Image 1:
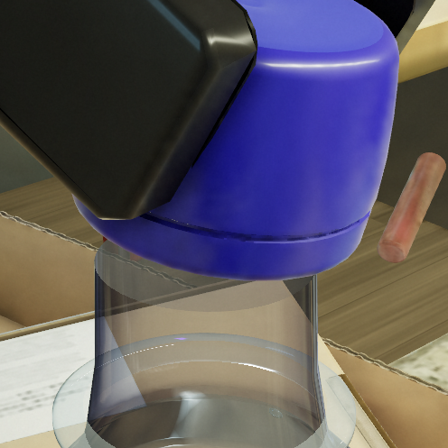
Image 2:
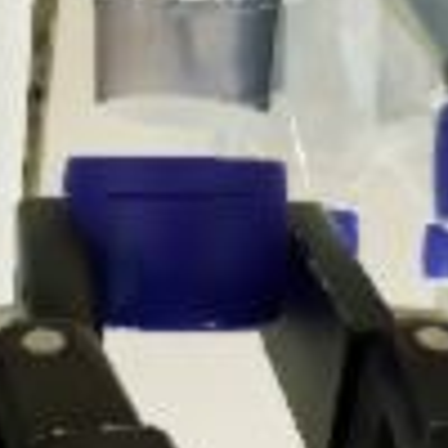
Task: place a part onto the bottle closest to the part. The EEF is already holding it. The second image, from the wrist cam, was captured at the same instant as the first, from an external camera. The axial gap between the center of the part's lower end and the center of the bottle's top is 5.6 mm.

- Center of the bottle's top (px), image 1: [206, 258]
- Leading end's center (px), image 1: [219, 214]
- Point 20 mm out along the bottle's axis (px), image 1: [205, 70]
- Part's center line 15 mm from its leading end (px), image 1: [240, 72]
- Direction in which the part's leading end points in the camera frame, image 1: [-0.23, 0.82, 0.52]
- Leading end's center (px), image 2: [175, 157]
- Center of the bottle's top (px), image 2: [181, 113]
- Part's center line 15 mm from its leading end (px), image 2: [174, 271]
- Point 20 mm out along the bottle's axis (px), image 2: [173, 266]
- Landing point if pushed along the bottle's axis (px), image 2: [177, 115]
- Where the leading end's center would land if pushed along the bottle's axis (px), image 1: [219, 264]
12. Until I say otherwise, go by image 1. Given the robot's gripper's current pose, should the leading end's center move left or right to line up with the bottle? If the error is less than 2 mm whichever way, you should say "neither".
neither
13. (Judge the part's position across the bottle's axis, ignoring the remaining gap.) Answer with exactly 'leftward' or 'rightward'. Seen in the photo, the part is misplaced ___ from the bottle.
rightward
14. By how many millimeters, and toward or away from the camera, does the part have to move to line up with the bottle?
1.1 mm away from the camera.
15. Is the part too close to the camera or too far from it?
Too close
